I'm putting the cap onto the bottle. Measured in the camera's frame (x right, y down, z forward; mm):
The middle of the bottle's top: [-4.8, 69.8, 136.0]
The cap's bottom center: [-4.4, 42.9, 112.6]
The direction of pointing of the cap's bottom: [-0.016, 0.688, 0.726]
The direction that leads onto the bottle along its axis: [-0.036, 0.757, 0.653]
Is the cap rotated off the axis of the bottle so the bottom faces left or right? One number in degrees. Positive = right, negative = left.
1.2
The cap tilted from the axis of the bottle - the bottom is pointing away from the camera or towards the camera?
Away
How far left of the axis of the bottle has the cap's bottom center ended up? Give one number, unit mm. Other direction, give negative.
1
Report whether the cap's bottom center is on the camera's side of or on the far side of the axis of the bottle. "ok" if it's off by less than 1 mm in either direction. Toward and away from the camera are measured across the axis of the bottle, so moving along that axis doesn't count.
ok
